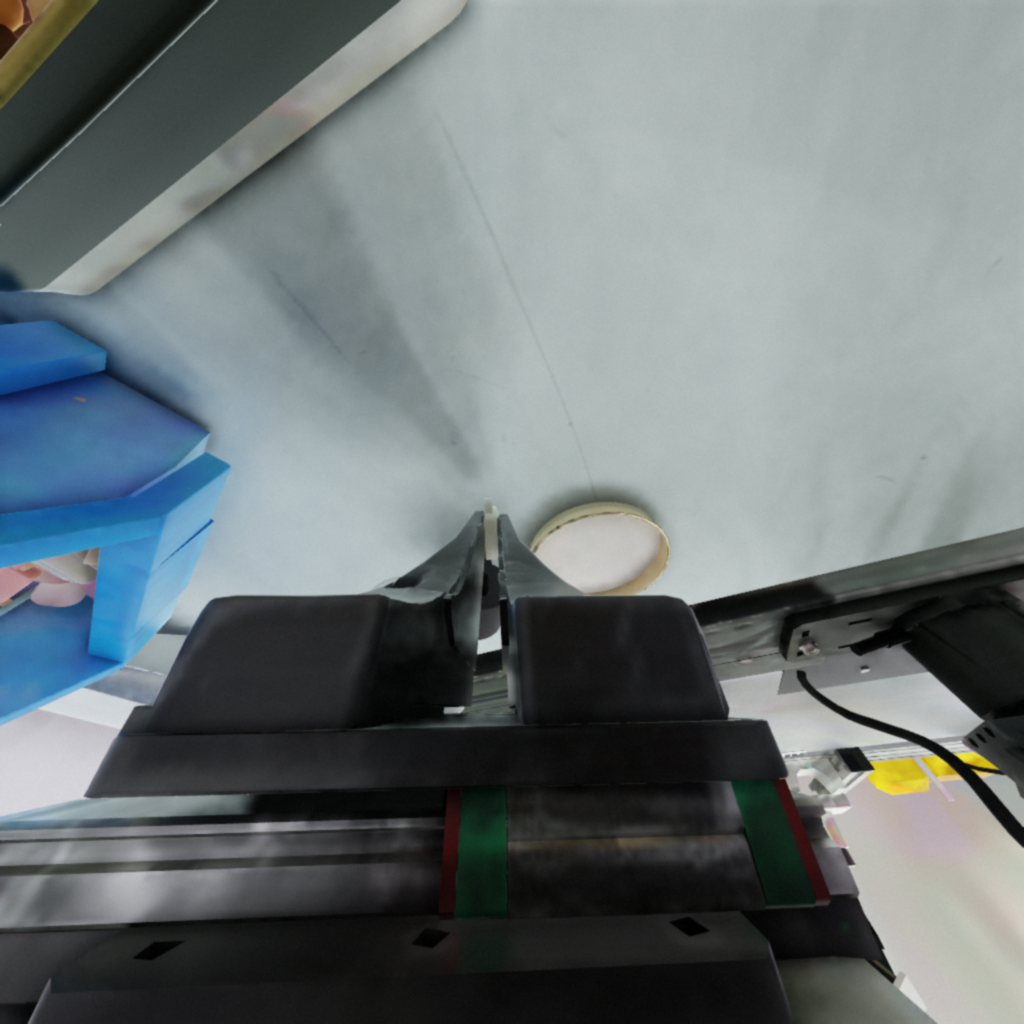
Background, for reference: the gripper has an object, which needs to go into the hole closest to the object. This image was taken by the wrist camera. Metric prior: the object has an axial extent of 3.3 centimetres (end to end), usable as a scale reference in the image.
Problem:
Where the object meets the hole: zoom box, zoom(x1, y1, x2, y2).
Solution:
zoom(400, 490, 570, 660)
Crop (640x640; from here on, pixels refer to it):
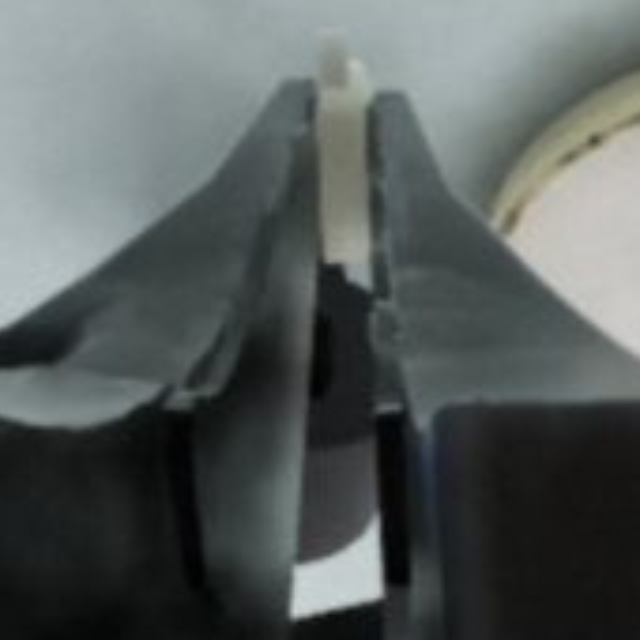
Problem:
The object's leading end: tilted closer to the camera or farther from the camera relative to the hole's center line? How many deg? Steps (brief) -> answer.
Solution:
If it were straight, the object would be seen about 43° from end-on
It's seen about 51° from end-on
Its rear end leans 51 - 43 = 8° farther from the camera, so its leading end points closer to the camera
Answer: 8 degrees closer
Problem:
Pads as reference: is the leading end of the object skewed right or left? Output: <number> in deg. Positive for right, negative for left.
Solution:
0
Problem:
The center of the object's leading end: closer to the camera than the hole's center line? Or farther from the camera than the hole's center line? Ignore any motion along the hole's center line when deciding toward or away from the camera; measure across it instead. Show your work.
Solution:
Leading end at [346, 245], hole at [309, 354]
Gap along the axis ≈ 22.0 mm
Pushed straight in, it lands at [328, 345]
Its miss has a component of 11.9 px farther from the camera
Scale that way ≈ 5.49 px/mm
Offset = 11.9 / 5.49 = 2.2 mm
Answer: Farther
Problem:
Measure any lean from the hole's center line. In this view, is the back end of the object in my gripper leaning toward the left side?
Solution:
Yes
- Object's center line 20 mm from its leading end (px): [343, 122]
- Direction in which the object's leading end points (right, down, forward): [-0.01, 0.86, 0.51]
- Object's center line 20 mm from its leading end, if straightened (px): [366, 138]
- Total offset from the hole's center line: 3.4 mm
